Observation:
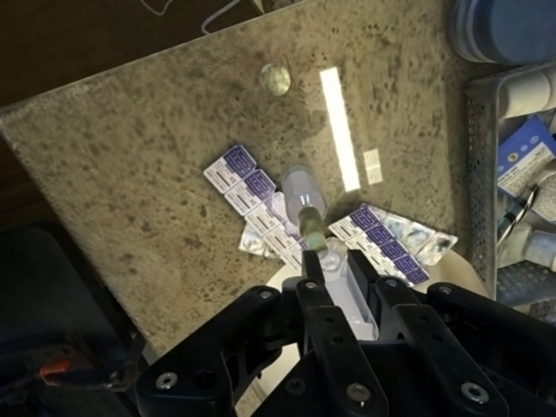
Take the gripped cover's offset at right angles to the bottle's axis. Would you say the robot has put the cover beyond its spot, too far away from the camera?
No

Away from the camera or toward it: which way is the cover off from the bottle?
toward

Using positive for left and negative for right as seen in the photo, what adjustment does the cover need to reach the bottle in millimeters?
+3 mm

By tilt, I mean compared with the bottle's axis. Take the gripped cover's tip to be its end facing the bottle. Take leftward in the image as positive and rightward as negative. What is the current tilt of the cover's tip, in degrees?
2°

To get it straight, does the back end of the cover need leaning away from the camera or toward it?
Away from the camera

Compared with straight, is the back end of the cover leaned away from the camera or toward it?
Toward the camera
